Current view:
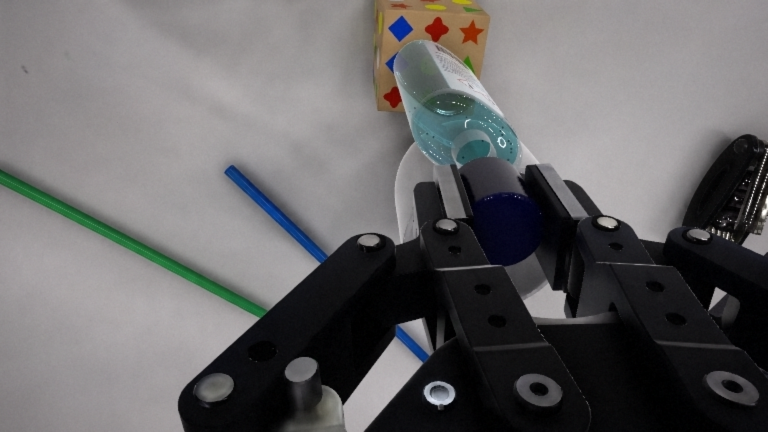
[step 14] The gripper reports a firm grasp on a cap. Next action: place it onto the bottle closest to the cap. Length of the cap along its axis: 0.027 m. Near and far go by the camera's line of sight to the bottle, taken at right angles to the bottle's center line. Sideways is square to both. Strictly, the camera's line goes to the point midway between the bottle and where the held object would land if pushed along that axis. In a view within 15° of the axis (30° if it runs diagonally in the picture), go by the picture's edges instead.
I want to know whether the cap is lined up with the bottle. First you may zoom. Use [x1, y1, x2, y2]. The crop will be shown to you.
[360, 100, 550, 290]
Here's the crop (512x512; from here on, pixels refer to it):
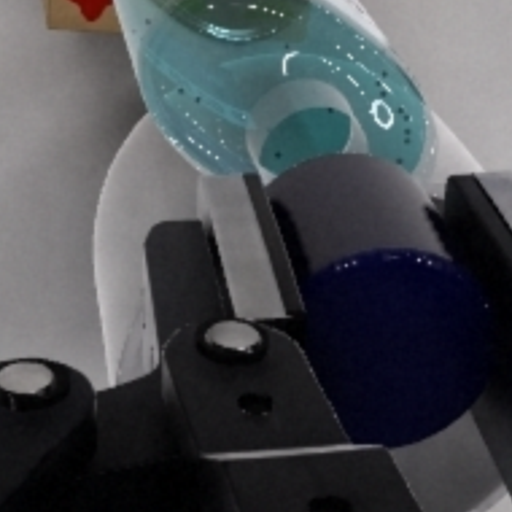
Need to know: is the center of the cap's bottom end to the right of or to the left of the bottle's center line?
Left
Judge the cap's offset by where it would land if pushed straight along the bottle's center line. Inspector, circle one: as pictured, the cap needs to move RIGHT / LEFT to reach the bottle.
Right
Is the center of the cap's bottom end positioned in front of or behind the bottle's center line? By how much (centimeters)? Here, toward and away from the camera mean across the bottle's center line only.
In front, 0.36 cm
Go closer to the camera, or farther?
Farther.
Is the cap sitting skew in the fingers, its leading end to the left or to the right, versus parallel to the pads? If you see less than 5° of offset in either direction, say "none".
none
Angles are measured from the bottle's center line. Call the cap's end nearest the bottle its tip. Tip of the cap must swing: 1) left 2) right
1
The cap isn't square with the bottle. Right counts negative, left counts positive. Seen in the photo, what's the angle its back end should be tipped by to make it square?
-2°
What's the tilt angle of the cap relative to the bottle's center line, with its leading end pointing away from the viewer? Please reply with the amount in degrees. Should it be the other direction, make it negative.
3
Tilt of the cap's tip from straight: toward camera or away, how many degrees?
Away, 3°
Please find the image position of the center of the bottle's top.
[300, 129]
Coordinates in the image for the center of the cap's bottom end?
[336, 243]
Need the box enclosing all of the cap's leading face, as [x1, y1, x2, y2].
[237, 151, 436, 330]
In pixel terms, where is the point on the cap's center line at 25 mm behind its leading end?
[380, 350]
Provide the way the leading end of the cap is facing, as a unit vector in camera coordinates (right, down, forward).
[-0.02, -0.49, 0.87]
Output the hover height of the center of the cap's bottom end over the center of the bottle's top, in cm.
3.73 cm
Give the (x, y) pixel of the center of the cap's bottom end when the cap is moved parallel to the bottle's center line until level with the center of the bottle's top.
[274, 118]
